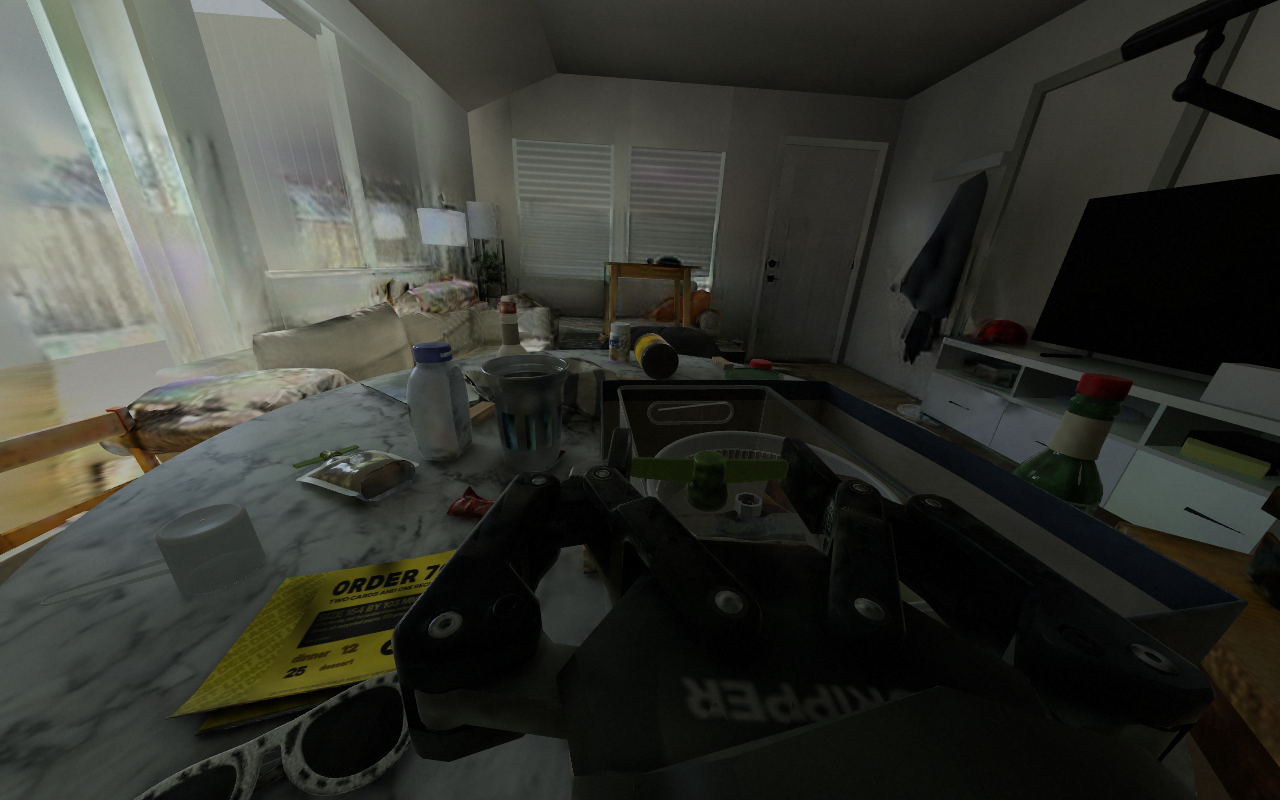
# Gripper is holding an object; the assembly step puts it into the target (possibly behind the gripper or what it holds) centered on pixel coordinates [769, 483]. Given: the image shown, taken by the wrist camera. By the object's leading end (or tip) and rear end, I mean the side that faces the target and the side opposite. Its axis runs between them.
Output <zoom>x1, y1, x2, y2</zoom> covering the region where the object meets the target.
<zoom>270, 110, 960, 800</zoom>
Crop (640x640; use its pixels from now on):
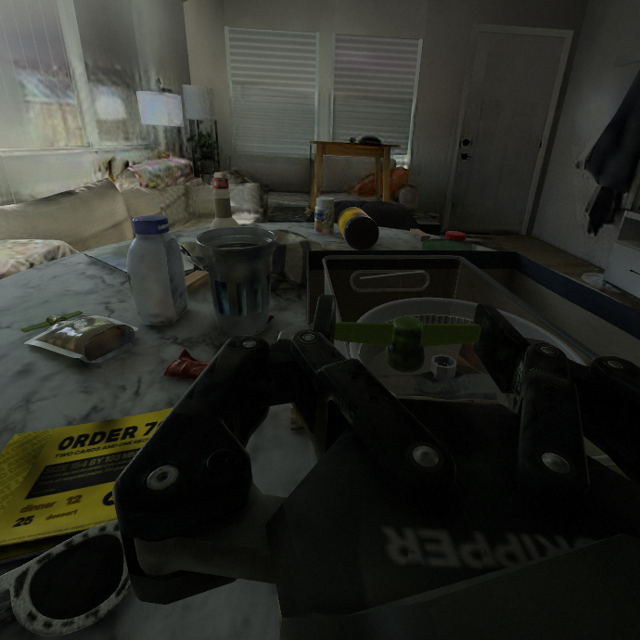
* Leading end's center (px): (403, 363)
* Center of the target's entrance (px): (463, 346)
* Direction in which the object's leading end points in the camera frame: [-0.02, 0.93, 0.37]
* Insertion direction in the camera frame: [-0.04, 0.93, 0.35]
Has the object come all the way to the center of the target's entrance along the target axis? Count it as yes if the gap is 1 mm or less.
Yes
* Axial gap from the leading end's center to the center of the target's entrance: 0.2 mm
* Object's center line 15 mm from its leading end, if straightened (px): (407, 335)
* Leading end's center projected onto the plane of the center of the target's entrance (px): (403, 363)
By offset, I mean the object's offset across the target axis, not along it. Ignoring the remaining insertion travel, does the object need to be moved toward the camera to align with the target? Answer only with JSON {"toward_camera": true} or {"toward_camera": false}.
{"toward_camera": false}
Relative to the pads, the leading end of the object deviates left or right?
Right
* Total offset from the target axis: 36.9 mm
